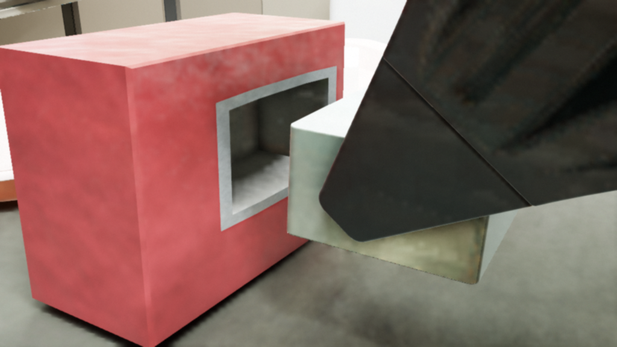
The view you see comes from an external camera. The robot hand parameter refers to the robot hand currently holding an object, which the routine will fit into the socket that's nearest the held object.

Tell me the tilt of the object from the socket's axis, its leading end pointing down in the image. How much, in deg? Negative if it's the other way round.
-1
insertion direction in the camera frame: [-0.85, -0.19, 0.50]
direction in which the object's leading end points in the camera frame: [-0.89, -0.20, 0.41]
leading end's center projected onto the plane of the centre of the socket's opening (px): (263, 139)
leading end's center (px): (329, 152)
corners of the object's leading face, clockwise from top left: (287, 125), (368, 85), (361, 172), (283, 232)
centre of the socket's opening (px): (284, 140)
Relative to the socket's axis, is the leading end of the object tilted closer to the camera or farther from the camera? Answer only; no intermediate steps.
closer
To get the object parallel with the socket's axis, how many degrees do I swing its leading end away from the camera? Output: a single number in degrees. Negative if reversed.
5
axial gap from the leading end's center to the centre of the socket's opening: 16.8 mm
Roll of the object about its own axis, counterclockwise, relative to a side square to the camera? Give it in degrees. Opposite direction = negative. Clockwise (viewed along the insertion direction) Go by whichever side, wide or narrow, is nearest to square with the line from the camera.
21
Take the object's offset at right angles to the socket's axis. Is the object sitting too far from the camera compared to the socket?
No
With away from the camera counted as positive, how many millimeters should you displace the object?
8.4 mm
